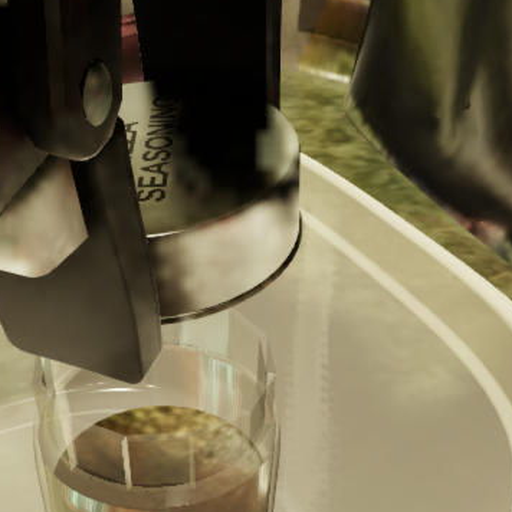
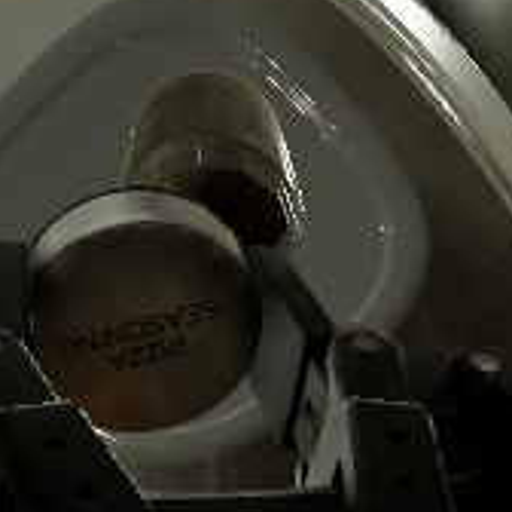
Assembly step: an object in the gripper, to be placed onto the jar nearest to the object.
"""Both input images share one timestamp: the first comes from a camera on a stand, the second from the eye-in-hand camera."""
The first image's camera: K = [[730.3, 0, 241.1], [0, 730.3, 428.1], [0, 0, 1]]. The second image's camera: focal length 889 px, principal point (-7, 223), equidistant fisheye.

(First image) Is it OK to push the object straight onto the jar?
No. Swing the object's rear end 7° to the right and 7° away from the viewer, pivoting on its leading end. Shift the object 1.5 mm to the left and 14.2 mm toward the viewer. Then guide it straight on.
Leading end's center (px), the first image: (160, 233)
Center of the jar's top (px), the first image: (155, 357)
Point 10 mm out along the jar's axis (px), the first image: (153, 302)
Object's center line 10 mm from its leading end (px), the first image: (150, 176)
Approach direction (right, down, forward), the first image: [-0.04, 0.73, 0.68]
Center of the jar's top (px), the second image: (207, 249)
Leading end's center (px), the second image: (134, 295)
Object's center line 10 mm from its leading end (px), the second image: (139, 323)
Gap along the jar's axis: 13.5 mm
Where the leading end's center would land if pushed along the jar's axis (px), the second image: (139, 265)
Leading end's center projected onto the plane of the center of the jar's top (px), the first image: (162, 306)
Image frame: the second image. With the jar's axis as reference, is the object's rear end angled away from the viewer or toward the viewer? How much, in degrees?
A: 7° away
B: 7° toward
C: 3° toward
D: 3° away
D
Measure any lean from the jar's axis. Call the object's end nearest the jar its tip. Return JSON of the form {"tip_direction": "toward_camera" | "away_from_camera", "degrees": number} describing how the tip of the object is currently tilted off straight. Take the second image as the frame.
{"tip_direction": "toward_camera", "degrees": 3}
